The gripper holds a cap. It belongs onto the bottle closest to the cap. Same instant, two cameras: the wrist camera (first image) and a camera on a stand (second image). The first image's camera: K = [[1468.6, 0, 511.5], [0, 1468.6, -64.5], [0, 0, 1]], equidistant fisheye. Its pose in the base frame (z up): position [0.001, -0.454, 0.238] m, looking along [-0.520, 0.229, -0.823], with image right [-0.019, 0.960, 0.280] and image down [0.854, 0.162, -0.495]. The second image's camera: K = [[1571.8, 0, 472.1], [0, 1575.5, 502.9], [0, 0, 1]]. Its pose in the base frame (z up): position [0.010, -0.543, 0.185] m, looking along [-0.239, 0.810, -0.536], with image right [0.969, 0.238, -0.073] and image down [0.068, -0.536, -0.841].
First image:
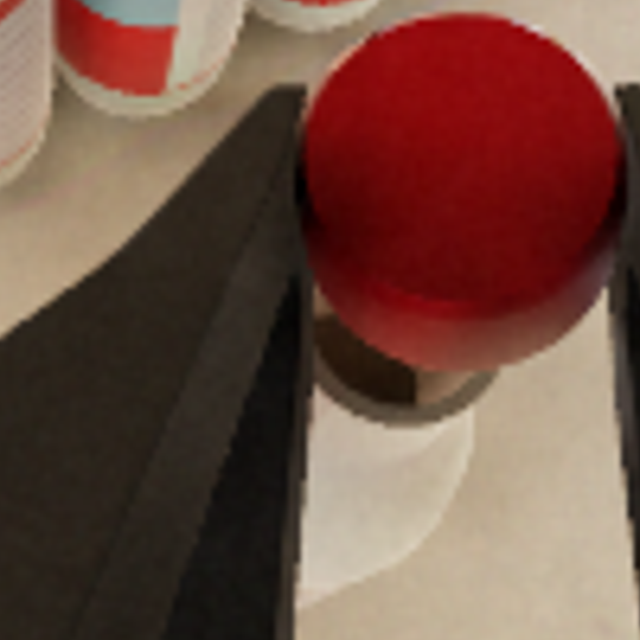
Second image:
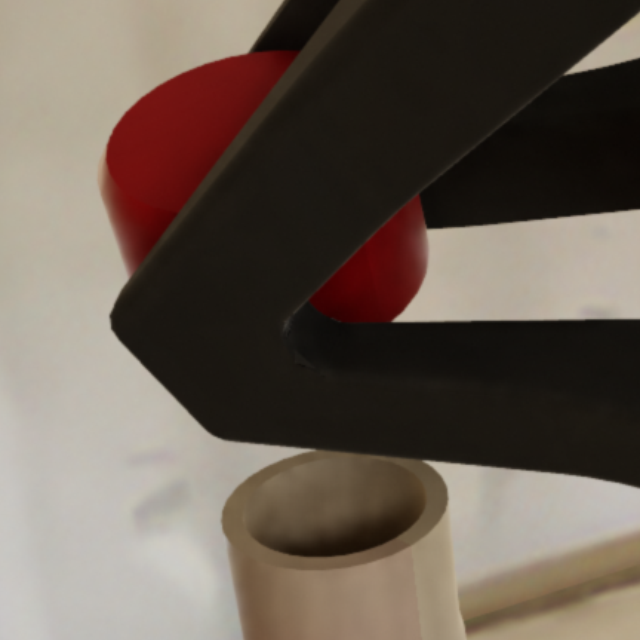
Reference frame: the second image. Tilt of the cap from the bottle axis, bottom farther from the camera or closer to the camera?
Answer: farther
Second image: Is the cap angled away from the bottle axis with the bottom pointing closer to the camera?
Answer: no
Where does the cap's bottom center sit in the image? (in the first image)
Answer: x=461, y=221
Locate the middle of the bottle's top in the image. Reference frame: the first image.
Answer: x=400, y=317
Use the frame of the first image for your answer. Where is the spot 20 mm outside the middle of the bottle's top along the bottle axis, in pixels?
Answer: x=452, y=253
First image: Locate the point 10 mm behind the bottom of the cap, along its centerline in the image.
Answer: x=461, y=175
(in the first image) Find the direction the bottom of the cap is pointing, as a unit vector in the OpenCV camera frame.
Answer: [-0.03, 0.52, 0.85]
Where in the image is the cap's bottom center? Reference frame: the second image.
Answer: x=284, y=271
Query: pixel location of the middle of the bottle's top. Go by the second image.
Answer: x=334, y=504
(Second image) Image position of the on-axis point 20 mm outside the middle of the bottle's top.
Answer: x=307, y=308
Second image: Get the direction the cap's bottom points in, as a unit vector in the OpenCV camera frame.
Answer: [0.13, 0.68, 0.72]
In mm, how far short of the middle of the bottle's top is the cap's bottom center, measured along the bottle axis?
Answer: 24 mm
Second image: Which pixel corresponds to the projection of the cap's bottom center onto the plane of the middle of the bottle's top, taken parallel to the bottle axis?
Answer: x=318, y=504
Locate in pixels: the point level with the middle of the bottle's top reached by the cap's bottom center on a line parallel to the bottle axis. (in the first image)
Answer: x=399, y=302
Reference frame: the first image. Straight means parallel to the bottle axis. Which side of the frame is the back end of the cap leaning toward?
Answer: Left
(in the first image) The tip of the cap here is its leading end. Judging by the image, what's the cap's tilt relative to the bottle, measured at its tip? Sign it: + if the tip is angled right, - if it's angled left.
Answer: 15°
